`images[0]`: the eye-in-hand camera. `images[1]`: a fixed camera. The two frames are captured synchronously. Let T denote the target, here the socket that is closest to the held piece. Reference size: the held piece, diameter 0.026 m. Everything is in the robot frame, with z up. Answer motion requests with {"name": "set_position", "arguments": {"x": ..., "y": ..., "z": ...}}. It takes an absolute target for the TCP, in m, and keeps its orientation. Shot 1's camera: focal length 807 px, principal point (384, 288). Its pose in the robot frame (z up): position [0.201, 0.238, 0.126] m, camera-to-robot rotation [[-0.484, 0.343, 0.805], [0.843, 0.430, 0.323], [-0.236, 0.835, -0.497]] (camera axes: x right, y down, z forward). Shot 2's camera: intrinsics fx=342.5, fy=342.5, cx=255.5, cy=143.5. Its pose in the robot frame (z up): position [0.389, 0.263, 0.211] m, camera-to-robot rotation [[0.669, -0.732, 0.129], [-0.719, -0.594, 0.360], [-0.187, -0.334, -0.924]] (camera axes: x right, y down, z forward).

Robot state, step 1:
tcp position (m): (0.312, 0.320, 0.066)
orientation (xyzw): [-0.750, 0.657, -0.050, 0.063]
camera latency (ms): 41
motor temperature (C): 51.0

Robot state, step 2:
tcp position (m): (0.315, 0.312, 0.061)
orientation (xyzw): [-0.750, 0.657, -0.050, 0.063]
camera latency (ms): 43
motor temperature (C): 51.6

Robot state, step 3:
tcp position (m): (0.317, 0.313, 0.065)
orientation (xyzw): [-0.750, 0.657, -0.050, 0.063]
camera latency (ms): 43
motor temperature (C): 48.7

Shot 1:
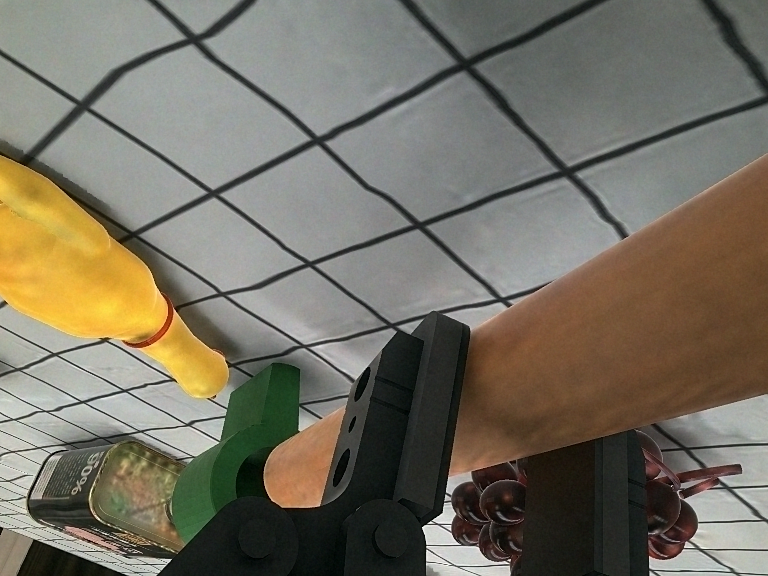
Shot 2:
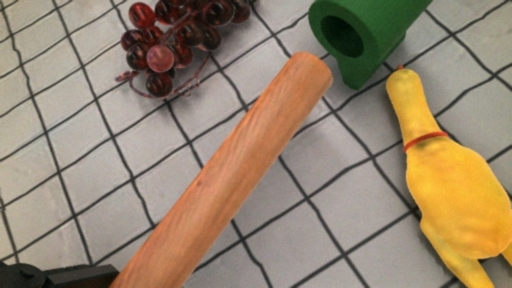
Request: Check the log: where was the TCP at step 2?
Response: (0.315, 0.312, 0.061)

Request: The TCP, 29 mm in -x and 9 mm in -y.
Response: {"name": "set_position", "arguments": {"x": 0.288, "y": 0.304, "z": 0.065}}

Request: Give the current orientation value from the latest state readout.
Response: [-0.750, 0.657, -0.050, 0.063]

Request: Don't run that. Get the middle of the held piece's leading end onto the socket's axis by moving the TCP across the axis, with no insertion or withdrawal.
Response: {"name": "set_position", "arguments": {"x": 0.317, "y": 0.313, "z": 0.065}}
